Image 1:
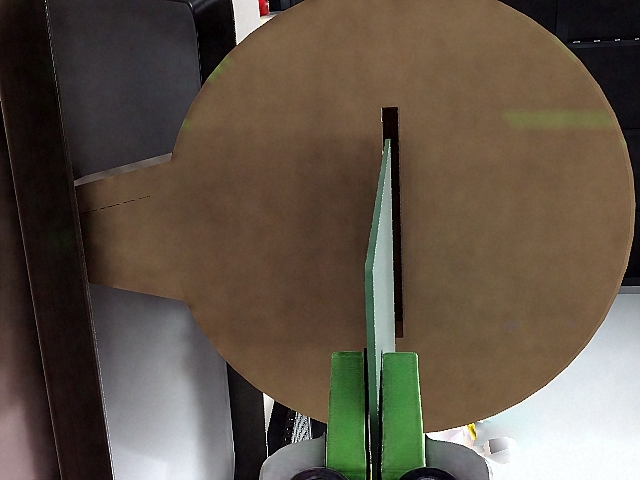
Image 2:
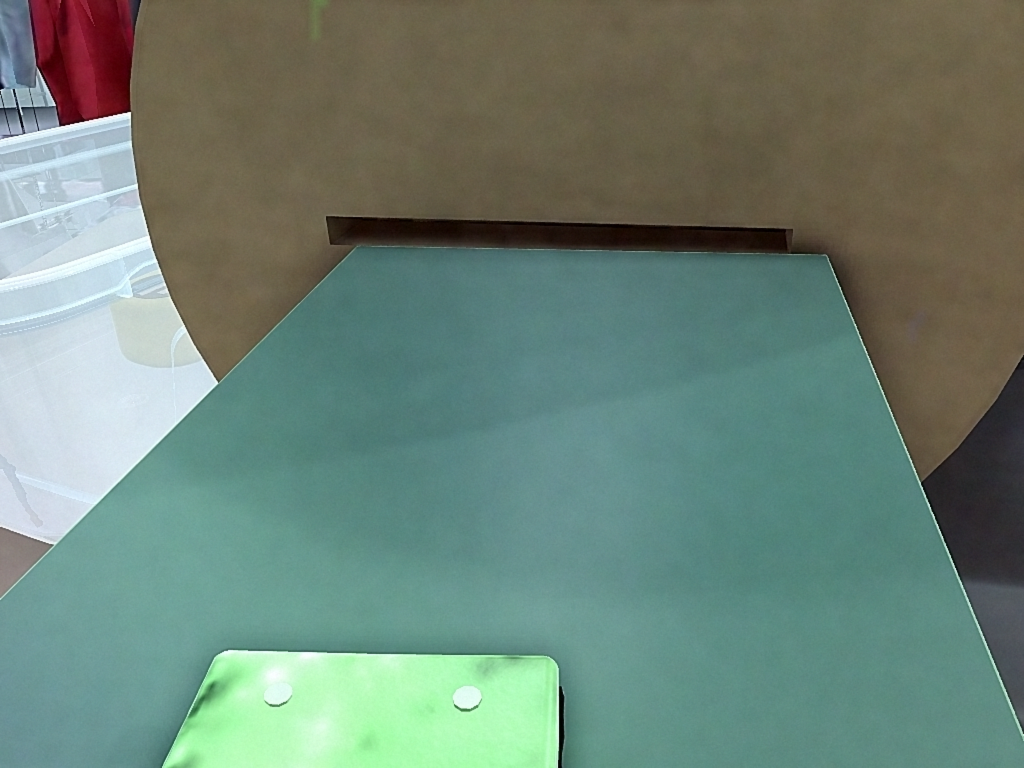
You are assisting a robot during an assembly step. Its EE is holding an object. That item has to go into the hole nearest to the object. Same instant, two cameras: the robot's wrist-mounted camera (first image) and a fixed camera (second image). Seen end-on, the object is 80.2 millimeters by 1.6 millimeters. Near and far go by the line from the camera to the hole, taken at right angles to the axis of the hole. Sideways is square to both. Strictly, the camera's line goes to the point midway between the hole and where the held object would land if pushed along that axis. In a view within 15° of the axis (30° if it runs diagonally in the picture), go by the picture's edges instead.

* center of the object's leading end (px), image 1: [390, 252]
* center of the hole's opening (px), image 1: [392, 227]
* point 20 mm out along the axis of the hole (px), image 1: [392, 242]
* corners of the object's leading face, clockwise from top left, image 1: [385, 139], [390, 138], [395, 354], [391, 354]
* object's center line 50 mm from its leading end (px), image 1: [386, 311]
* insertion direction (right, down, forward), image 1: [0.10, -0.27, 0.96]
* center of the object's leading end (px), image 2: [579, 254]
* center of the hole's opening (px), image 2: [544, 237]
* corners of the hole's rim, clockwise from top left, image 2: [325, 216], [793, 228], [789, 261], [329, 244]
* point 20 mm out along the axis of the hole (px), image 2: [517, 276]
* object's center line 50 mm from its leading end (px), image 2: [532, 400]
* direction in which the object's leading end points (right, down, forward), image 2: [0.18, -0.48, 0.86]
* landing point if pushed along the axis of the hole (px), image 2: [585, 243]
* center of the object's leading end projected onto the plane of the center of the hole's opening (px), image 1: [390, 247]

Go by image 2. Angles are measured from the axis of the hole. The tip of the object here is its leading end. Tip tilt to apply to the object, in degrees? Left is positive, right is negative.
-4°

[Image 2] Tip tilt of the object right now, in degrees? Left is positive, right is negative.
+4°

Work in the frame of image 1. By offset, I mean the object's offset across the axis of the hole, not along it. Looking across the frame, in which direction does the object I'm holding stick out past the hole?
To the left.
